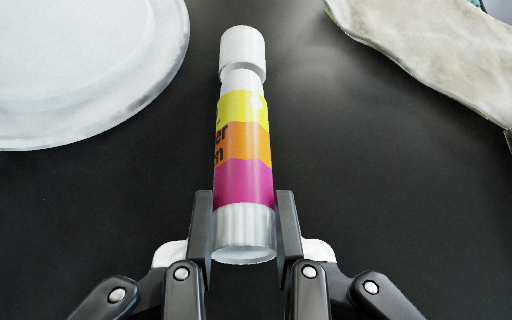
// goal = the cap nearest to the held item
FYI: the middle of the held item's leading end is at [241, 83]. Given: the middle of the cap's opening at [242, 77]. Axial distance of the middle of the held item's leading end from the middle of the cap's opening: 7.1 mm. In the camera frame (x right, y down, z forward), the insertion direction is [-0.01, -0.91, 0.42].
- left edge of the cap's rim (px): [220, 76]
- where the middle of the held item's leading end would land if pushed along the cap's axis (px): [241, 74]

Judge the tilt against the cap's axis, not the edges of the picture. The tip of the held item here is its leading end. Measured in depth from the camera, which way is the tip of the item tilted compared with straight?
Away from the camera

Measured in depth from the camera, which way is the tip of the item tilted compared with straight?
Away from the camera

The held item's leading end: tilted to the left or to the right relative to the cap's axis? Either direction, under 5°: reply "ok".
ok

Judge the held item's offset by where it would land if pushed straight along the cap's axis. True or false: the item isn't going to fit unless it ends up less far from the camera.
False

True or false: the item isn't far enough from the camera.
True
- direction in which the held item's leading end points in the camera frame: [-0.03, -0.84, 0.55]
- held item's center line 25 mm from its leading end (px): [242, 113]
